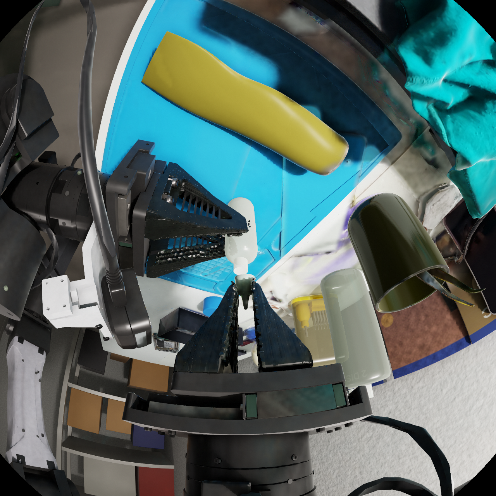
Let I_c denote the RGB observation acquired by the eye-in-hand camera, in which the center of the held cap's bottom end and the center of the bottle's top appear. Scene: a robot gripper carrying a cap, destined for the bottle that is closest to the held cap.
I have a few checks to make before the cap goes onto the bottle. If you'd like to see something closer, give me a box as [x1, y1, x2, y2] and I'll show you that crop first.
[180, 240, 280, 340]
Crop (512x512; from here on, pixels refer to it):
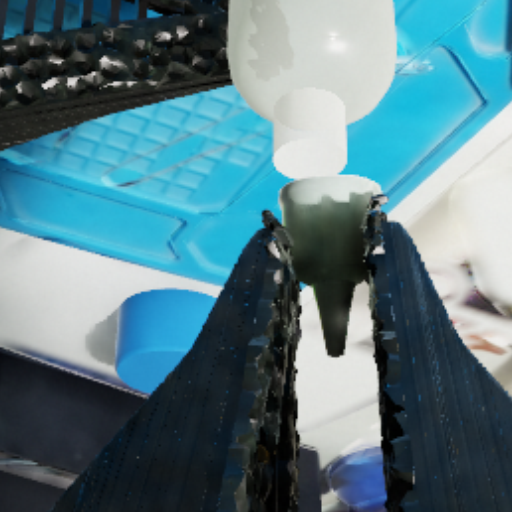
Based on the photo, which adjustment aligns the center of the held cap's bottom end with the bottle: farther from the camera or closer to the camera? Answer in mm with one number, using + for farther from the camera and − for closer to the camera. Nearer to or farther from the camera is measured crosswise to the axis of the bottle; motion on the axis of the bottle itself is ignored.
-0.6
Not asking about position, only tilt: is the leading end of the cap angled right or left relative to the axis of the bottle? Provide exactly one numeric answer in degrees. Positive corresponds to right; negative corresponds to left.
-0.7
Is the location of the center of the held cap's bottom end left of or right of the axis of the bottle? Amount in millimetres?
right, 2.8 mm
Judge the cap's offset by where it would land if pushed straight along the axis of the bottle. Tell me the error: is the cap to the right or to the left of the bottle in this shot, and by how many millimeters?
To the right, 2.8 millimeters
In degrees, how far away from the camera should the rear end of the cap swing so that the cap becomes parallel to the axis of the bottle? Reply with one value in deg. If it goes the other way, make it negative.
-14.1
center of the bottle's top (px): (310, 160)
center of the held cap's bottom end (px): (330, 192)
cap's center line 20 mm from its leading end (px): (335, 327)
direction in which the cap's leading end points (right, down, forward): [-0.04, -0.89, 0.45]
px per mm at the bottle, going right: 6.9
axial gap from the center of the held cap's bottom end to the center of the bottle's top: 5.3 mm
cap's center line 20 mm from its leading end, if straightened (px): (333, 315)
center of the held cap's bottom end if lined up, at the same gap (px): (310, 190)
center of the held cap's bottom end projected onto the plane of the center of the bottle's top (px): (329, 162)
